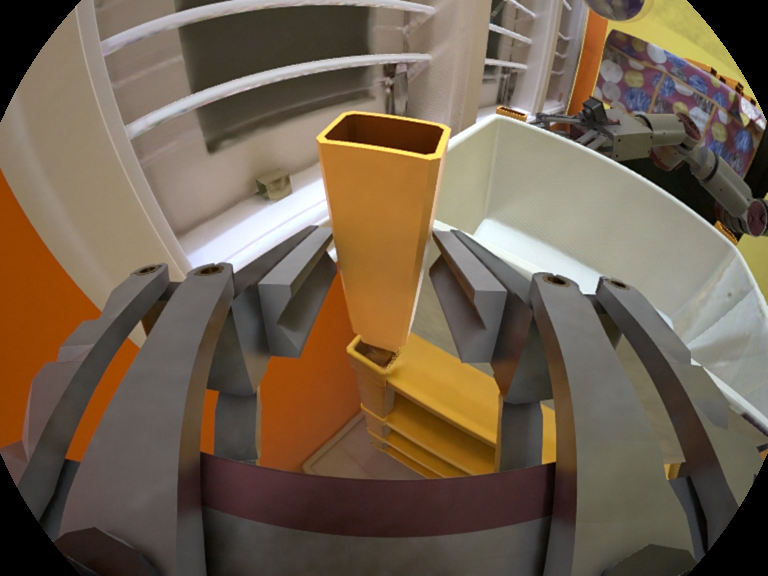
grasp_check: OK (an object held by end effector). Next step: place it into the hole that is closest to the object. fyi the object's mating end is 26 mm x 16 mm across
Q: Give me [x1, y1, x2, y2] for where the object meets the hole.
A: [250, 180, 500, 430]
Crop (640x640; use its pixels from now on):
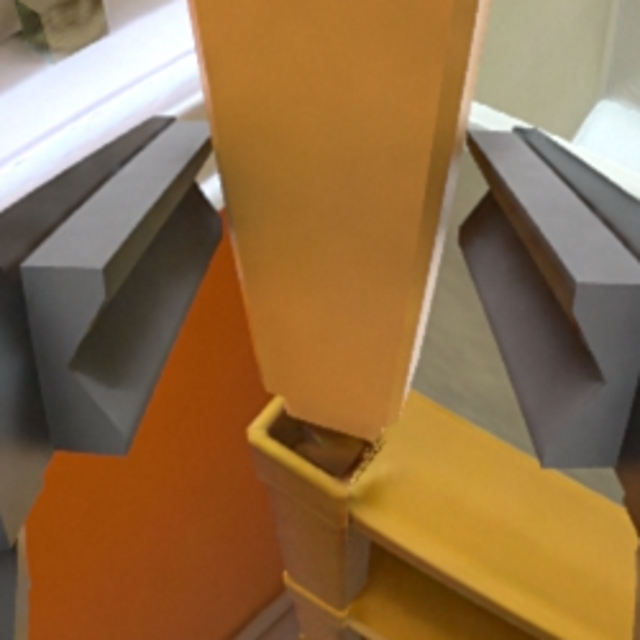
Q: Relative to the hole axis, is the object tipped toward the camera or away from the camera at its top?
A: toward
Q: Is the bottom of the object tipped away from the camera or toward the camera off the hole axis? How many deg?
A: away, 7°
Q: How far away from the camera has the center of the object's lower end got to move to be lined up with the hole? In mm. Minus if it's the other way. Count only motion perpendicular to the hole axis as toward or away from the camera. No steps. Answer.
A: 4
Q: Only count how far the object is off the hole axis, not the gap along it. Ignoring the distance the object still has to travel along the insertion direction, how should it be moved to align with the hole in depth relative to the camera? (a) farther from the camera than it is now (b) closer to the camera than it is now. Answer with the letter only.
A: a
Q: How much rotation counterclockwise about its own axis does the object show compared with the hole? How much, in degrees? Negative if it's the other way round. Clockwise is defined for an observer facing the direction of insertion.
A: 17
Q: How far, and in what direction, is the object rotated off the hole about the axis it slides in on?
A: 17 degrees counterclockwise
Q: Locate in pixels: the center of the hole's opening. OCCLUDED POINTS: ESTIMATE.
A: [316, 435]
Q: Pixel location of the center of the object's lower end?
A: [339, 401]
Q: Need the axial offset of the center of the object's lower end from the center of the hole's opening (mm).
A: 28 mm
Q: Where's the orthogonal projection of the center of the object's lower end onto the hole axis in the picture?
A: [313, 387]
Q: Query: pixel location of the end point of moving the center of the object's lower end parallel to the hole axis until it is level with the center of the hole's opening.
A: [339, 448]
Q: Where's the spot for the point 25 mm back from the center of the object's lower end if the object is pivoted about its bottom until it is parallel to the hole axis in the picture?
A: [340, 347]
